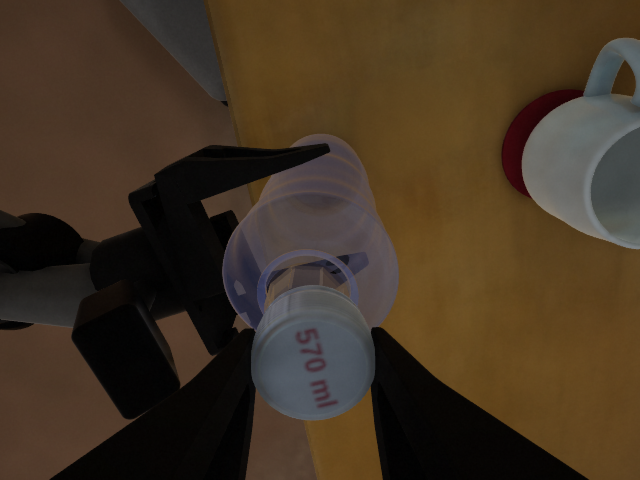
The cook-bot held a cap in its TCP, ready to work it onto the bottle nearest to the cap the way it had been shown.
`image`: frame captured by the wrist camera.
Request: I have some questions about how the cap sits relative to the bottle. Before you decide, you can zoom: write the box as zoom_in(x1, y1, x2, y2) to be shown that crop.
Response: zoom_in(220, 230, 400, 410)
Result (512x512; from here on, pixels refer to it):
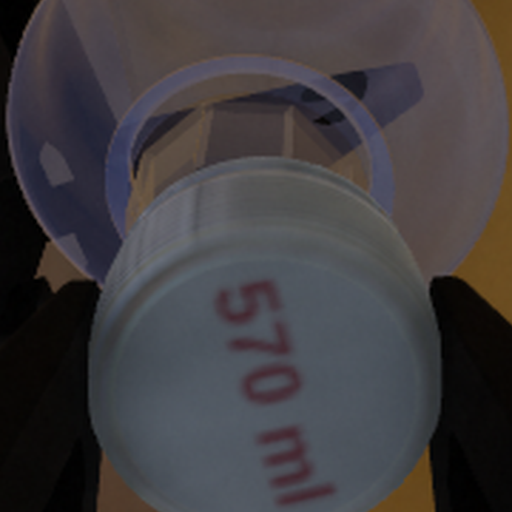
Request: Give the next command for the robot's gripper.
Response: Swing the cap's rear end 3° left and 5° away from the camera, pivoting on its leading end. Move the cap 3.0 mm left and 2.1 mm away from the camera. Then push it straight on.
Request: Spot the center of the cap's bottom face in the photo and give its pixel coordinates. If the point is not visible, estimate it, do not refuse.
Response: (263, 296)
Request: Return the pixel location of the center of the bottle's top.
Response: (239, 260)
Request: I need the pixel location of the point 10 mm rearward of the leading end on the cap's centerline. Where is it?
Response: (264, 346)
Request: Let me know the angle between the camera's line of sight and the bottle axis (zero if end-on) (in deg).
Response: 32
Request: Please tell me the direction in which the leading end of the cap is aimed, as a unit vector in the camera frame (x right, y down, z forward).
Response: [-0.03, -0.27, 0.96]
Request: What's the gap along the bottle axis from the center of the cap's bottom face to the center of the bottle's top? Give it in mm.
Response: 9.9 mm
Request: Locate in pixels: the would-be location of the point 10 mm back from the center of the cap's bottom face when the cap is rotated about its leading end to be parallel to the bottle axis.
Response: (259, 354)
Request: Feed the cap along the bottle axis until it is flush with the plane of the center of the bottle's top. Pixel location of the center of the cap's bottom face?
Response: (267, 246)
